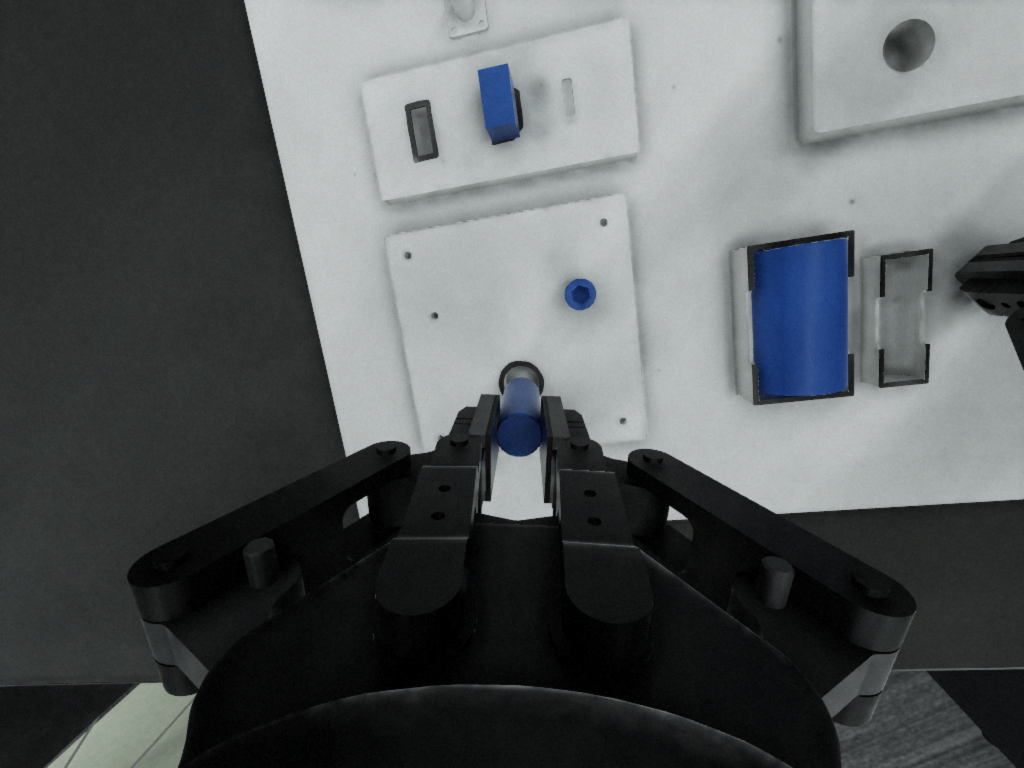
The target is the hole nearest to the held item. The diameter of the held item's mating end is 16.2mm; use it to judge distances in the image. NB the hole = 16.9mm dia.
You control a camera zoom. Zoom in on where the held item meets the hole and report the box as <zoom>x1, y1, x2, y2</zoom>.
<zoom>470, 340, 580, 450</zoom>
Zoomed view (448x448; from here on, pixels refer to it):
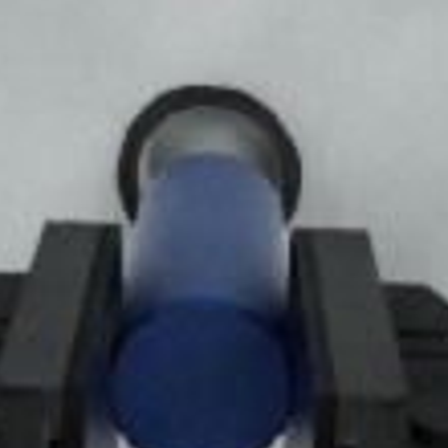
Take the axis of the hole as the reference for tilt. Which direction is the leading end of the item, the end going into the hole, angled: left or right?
left
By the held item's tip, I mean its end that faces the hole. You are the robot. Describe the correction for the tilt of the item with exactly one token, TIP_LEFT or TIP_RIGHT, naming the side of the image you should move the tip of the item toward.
TIP_RIGHT
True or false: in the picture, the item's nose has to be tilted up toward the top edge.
False
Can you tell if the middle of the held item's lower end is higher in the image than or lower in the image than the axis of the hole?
lower
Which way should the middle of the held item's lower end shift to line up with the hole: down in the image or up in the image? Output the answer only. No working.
up
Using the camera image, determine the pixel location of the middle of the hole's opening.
[209, 177]
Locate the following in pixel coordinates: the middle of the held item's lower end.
[210, 222]
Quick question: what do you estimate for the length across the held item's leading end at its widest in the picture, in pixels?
146
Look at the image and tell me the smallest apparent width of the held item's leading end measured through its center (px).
139
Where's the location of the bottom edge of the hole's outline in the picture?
[208, 248]
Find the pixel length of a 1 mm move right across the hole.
8.4
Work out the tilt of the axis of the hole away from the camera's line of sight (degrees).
13
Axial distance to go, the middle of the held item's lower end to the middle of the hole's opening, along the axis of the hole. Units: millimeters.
Unclear when looking along the axis: roughly 5 to 27 mm. A side view would settle it.
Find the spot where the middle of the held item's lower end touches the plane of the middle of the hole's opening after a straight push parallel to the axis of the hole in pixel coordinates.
[222, 198]
